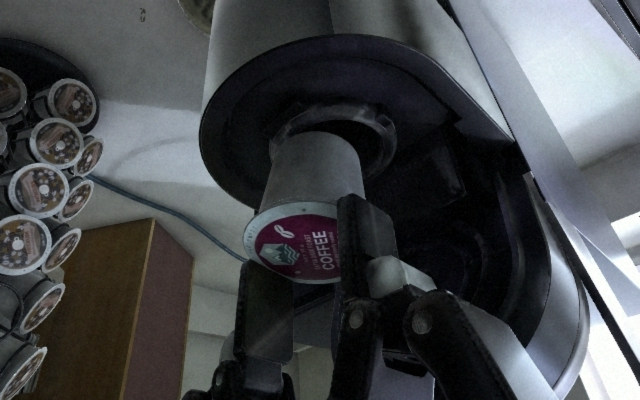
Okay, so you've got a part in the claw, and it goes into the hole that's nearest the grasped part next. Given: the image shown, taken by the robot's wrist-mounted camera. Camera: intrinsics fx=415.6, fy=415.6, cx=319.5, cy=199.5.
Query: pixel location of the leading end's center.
(316, 164)
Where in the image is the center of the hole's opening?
(334, 157)
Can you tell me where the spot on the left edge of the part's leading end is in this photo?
(274, 166)
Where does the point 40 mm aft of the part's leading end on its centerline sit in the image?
(312, 237)
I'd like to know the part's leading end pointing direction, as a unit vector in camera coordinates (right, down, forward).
[0.04, -0.74, 0.68]
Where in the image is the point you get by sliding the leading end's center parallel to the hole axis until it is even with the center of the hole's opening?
(315, 155)
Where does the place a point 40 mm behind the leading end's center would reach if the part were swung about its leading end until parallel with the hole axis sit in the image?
(325, 244)
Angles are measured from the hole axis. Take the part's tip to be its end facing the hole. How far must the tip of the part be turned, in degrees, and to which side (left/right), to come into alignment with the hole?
6 degrees, left
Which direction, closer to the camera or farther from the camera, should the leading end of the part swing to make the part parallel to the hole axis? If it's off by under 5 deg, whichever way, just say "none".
Closer
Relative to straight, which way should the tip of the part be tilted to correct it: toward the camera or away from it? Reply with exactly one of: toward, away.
toward
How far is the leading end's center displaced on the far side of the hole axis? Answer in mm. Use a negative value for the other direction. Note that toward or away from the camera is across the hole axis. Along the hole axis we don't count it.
-3.2
